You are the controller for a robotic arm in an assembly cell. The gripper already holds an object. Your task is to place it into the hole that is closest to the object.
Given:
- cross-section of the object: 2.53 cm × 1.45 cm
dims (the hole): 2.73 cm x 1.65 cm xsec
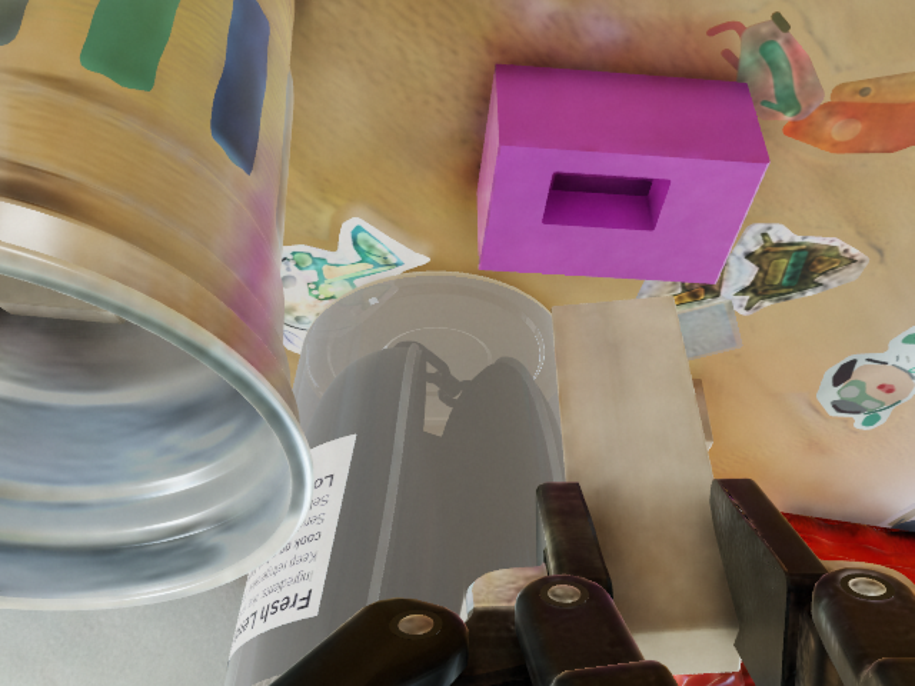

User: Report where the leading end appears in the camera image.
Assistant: (612, 324)
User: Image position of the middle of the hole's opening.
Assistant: (605, 202)
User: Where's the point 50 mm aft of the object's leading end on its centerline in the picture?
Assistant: (641, 519)
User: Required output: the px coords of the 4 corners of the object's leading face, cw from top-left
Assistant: (550, 304), (673, 294), (672, 344), (554, 353)
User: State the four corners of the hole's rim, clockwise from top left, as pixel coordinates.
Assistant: (552, 171), (671, 179), (654, 231), (541, 223)
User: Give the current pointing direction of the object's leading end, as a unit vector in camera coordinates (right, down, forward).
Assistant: [0.01, -0.70, 0.71]
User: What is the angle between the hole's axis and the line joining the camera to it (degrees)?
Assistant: 44°
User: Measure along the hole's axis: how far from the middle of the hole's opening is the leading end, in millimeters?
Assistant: 35.3 mm
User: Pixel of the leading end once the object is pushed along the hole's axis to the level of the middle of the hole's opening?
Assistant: (597, 208)
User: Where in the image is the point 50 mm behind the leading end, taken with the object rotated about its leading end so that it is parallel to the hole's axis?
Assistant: (640, 538)
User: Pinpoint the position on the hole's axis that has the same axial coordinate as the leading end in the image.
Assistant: (621, 318)
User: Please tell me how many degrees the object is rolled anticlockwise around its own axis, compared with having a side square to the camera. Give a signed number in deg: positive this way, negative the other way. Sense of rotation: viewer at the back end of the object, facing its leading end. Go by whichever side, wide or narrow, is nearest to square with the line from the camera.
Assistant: -5
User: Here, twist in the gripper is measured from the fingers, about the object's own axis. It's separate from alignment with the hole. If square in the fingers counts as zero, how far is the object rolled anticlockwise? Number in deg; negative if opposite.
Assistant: 7
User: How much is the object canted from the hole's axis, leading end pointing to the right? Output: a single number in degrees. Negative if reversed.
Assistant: -1
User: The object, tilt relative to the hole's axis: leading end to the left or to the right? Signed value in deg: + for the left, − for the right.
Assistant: 1
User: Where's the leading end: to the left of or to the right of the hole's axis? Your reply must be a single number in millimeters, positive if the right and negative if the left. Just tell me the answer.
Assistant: -2.0
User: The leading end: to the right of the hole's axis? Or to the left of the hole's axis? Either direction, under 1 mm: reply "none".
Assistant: Left
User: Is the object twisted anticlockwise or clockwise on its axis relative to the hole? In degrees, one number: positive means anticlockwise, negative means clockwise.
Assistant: 13
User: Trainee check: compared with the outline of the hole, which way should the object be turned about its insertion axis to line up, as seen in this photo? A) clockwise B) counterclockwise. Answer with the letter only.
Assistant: A
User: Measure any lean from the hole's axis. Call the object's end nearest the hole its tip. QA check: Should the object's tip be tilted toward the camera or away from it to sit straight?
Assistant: The tip should be tilted 7° toward the camera.
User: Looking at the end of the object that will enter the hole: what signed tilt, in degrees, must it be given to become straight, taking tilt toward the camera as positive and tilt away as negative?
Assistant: 7°
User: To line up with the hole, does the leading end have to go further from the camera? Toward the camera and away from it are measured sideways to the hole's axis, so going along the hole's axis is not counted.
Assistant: No
